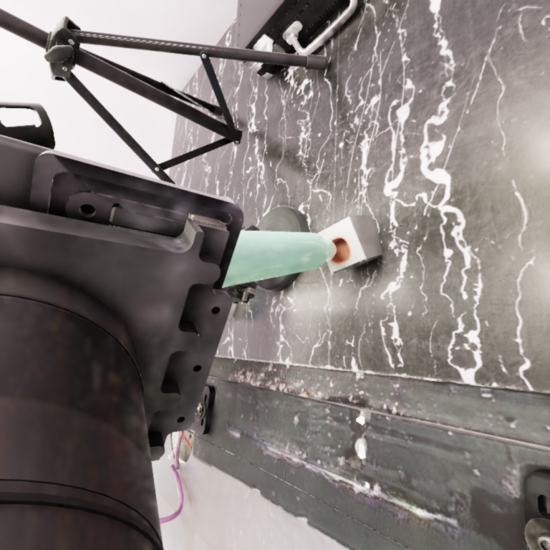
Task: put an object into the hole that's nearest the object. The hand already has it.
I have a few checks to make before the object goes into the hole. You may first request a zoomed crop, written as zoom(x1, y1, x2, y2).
zoom(270, 190, 370, 290)
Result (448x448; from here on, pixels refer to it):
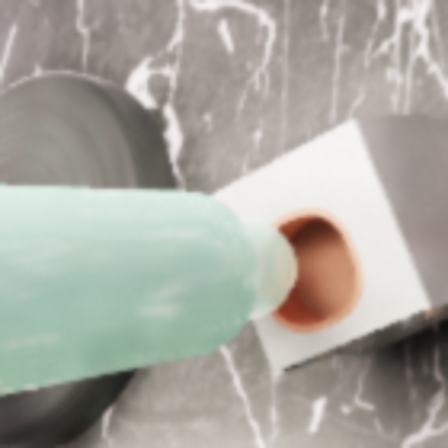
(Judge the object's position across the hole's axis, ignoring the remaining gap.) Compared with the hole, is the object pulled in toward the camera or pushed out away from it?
Pushed out
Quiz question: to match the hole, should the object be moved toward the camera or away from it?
Toward it
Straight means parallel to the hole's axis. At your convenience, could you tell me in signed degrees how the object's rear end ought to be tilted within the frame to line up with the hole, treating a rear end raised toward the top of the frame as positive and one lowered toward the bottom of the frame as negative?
-3°
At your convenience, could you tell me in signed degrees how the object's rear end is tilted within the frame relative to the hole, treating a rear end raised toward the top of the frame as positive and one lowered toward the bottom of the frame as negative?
+3°
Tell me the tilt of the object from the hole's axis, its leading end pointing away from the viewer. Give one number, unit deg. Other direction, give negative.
+7
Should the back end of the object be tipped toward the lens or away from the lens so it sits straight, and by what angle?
Away from the lens, 7°
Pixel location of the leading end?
(263,268)
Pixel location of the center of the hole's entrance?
(306,270)
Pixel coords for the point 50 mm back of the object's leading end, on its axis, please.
(151,277)
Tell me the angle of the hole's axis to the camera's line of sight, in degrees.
30°
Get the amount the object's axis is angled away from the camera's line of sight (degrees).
24°
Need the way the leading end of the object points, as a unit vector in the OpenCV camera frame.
[0.55, -0.10, 0.83]
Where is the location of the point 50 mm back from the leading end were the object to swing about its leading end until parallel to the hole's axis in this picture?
(125,294)
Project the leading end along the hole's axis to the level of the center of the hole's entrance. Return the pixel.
(270,266)
